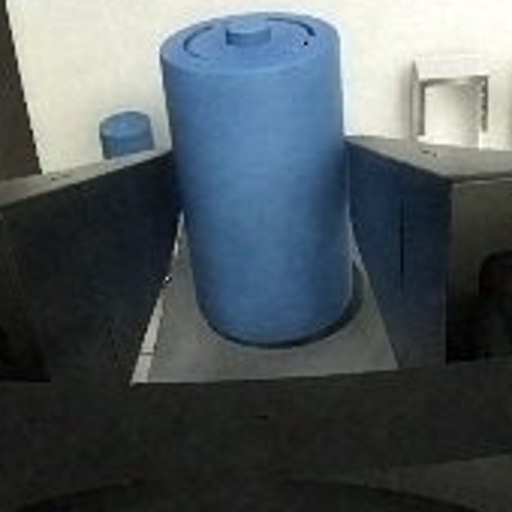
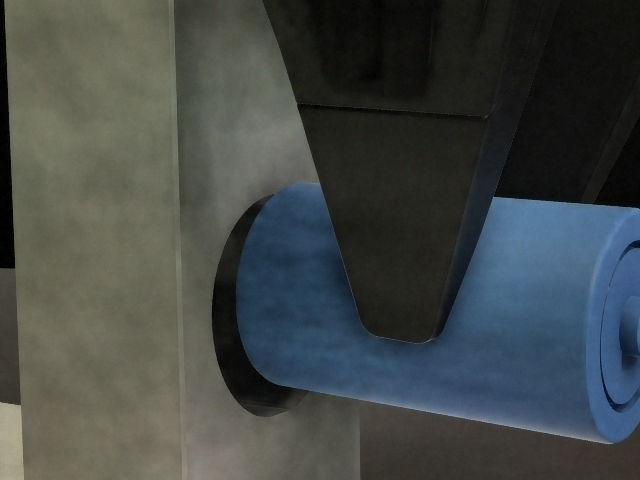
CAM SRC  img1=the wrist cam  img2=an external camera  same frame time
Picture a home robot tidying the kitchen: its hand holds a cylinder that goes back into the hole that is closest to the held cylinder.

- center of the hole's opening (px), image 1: [282, 291]
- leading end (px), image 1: [274, 295]
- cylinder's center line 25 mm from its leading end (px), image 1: [264, 195]
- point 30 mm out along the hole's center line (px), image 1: [267, 175]
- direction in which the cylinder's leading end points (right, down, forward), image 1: [0.07, 0.94, 0.34]
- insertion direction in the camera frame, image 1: [0.09, 0.92, 0.38]
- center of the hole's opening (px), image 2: [278, 305]
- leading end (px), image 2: [291, 283]
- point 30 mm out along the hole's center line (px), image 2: [441, 317]
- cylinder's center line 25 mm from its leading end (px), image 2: [425, 300]
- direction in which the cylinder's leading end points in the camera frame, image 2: [-0.84, -0.09, 0.54]
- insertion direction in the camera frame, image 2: [-0.85, -0.04, 0.53]
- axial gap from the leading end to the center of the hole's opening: 1.9 mm
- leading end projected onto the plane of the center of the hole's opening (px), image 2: [282, 282]
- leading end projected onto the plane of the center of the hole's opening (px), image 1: [275, 301]
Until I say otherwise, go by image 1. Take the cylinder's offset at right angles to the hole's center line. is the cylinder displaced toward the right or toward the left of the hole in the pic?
toward the left
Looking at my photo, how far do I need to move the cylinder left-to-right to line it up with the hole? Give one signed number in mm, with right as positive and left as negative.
+1.7 mm
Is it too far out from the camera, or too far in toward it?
Too far in toward the camera, 3.4 mm.
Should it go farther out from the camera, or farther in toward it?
Farther out from the camera, 3.4 mm.
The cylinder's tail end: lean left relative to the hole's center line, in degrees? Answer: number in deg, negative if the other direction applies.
-1
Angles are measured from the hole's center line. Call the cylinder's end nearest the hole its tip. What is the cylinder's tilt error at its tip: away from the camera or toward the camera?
The tip is off by 3° toward the camera.
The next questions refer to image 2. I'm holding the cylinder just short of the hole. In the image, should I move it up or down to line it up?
down
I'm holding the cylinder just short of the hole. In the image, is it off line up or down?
up
